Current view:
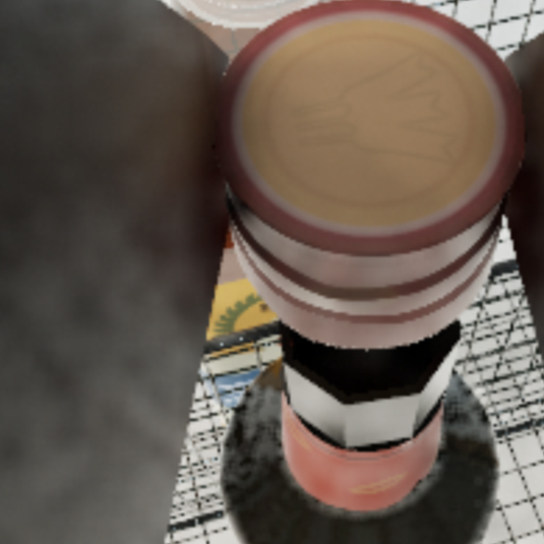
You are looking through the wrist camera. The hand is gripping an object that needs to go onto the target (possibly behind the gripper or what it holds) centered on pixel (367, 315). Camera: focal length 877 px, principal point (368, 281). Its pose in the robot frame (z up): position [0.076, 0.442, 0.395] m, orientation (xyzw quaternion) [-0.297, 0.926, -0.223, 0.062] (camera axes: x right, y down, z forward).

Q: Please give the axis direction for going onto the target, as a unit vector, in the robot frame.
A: [0.00, 0.00, -1.00]
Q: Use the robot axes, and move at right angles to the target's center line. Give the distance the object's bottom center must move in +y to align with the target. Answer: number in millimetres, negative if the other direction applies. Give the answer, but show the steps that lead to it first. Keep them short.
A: Move right ≈ 0.5 mm, along [-0.83, -0.55, 0.00]
Move away from the camera ≈ -2.5 mm, along [0.55, -0.83, 0.00]
y: 0.5 × -0.55 + -2.5 × -0.83 = 1.8 mm
Final answer: 1.8
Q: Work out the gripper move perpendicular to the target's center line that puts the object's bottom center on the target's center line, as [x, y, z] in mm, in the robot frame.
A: [-1.8, 1.8, 0.0]
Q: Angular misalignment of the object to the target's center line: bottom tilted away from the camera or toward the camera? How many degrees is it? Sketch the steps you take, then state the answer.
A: If it were straight, the object would be seen about 30° from end-on
It's seen about 29° from end-on
Its tail end leans 30 - 29 = 1° toward the camera, so its bottom points away from the camera
Final answer: 1° away
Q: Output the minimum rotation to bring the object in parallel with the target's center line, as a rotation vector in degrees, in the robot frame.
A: [1, 0, 0]
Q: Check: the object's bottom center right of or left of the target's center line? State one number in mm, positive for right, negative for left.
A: -0.5
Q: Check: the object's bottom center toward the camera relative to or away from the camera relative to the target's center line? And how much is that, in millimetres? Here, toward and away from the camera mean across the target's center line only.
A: 2.5 mm away
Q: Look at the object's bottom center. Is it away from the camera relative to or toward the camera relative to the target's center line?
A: Away
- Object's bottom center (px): (366, 235)
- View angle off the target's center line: 25°
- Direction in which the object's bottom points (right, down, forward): [-0.01, 0.44, 0.90]
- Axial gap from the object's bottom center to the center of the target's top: 18.3 mm
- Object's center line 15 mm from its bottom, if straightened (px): (368, 166)
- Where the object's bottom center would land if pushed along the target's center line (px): (364, 299)
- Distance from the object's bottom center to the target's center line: 2.6 mm
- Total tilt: 1°
